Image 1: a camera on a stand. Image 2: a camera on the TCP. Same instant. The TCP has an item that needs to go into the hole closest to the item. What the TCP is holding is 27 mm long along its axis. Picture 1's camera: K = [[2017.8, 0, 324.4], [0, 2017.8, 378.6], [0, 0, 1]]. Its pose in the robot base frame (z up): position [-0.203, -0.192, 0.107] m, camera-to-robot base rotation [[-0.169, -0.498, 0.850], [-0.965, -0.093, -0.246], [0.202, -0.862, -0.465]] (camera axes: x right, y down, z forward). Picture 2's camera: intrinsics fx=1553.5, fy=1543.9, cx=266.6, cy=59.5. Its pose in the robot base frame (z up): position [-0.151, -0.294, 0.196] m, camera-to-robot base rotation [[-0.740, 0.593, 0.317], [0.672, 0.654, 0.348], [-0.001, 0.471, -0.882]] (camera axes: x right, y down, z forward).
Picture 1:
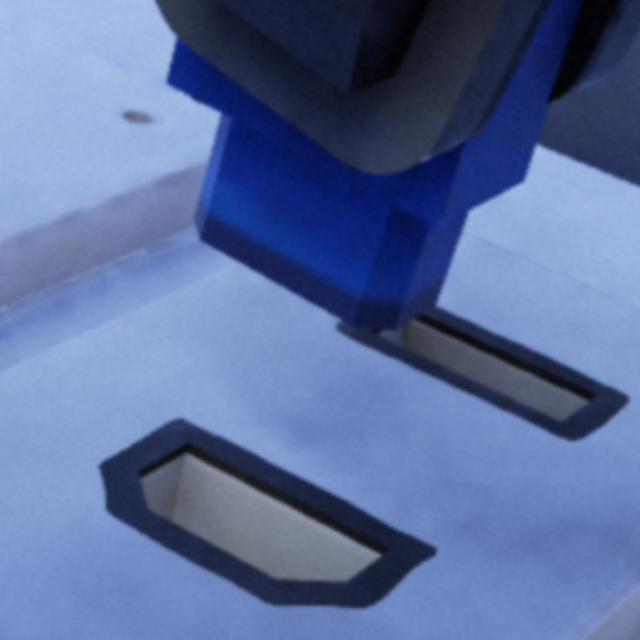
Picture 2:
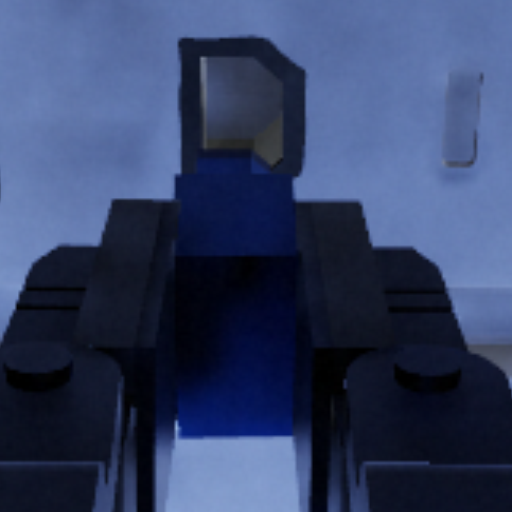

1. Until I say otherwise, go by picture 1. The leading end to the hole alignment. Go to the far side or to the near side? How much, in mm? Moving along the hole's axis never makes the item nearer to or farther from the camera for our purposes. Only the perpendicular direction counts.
0 mm
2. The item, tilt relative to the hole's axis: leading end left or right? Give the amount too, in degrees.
Left, 4 degrees
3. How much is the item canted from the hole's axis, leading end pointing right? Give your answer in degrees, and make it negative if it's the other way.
-4
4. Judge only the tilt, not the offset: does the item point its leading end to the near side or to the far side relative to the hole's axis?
Far side
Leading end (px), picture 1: (306, 267)
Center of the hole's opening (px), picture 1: (250, 516)
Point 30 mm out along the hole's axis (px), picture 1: (335, 136)
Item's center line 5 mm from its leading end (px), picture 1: (325, 203)
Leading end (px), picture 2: (235, 214)
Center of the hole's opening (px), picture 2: (240, 123)
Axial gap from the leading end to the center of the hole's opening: 20 mm
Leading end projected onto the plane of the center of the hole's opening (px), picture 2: (238, 124)
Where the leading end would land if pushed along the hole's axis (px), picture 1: (251, 514)
